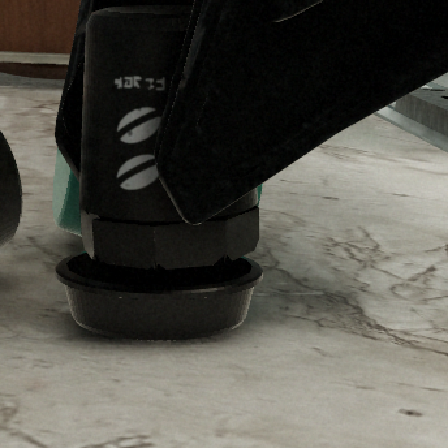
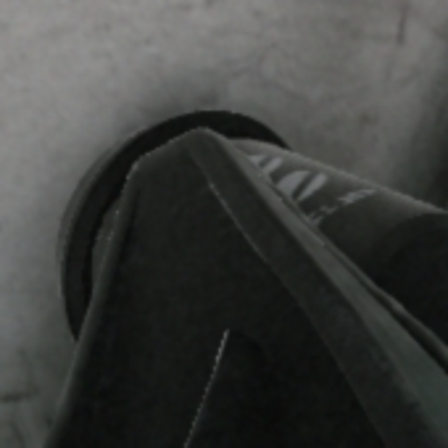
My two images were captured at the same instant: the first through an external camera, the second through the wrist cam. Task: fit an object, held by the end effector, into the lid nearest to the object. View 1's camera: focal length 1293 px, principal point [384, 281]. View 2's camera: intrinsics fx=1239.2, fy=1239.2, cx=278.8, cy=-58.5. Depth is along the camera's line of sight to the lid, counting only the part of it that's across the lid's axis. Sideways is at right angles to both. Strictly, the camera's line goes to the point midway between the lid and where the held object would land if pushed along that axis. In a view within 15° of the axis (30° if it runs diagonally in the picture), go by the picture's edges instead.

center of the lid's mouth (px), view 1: [160, 265]
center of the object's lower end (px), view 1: [170, 247]
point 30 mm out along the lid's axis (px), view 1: [162, 96]
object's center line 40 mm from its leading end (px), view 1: [163, 15]
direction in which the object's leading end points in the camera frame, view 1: [-0.01, 0.96, 0.27]
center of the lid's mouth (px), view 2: [201, 259]
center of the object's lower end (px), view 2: [200, 262]
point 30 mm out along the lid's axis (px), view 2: [356, 335]
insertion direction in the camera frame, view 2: [-0.59, -0.05, 0.81]
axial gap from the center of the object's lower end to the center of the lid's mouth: 3.9 mm
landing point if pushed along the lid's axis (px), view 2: [183, 254]
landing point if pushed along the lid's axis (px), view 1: [170, 268]
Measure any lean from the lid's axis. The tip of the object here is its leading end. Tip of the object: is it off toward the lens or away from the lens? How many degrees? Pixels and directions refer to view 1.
Away from the lens, 2°
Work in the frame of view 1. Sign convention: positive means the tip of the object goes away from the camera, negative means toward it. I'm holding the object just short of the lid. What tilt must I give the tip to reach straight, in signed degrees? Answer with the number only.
-2
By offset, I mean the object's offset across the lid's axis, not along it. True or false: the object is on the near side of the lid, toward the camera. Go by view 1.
True
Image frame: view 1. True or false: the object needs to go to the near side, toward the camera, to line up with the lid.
False
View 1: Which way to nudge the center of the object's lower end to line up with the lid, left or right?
left
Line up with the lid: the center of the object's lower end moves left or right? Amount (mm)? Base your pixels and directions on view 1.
left, 1.7 mm
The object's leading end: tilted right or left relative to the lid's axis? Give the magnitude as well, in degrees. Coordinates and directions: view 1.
right, 3 degrees
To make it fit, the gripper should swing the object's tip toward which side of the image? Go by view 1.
Left
